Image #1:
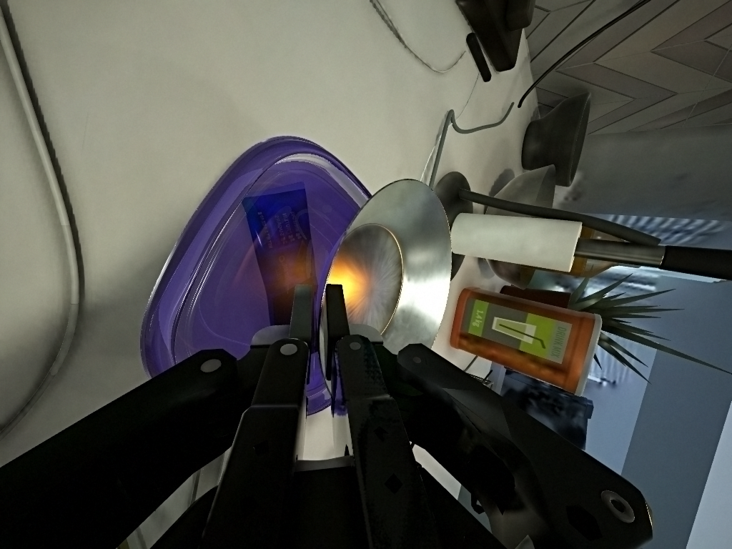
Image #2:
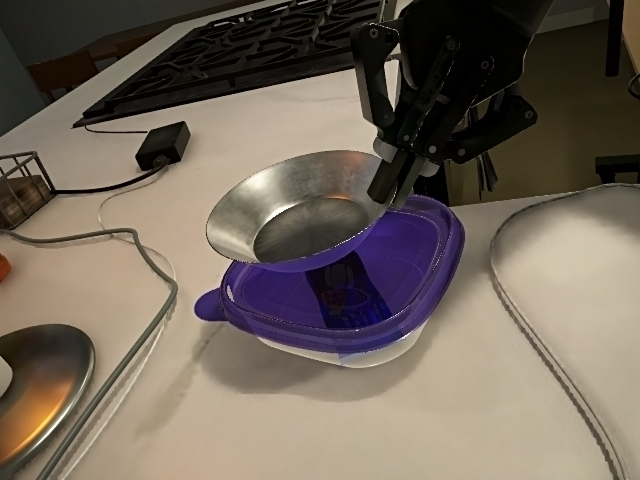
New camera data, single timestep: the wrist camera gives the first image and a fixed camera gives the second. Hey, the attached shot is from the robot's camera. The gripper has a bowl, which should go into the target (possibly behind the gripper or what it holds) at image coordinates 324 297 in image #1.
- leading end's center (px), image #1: [367, 289]
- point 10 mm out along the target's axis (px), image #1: [334, 301]
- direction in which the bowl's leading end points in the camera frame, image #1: [-0.78, -0.18, 0.60]
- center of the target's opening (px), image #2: [337, 246]
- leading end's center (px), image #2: [310, 232]
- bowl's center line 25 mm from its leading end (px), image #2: [300, 203]
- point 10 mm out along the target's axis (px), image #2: [334, 236]
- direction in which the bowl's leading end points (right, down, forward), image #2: [0.26, 0.78, 0.56]
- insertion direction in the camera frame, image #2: [0.25, 0.80, 0.55]
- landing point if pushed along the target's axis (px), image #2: [319, 258]
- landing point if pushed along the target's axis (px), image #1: [341, 281]

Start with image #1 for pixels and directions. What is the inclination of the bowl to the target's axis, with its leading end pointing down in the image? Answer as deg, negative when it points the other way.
+1

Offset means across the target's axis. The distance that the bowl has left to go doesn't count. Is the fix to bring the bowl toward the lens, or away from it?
Toward the lens, 10.3 mm.

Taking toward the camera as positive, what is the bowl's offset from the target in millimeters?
-10.3 mm

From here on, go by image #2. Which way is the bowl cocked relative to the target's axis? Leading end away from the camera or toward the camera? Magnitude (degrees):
away, 1 deg
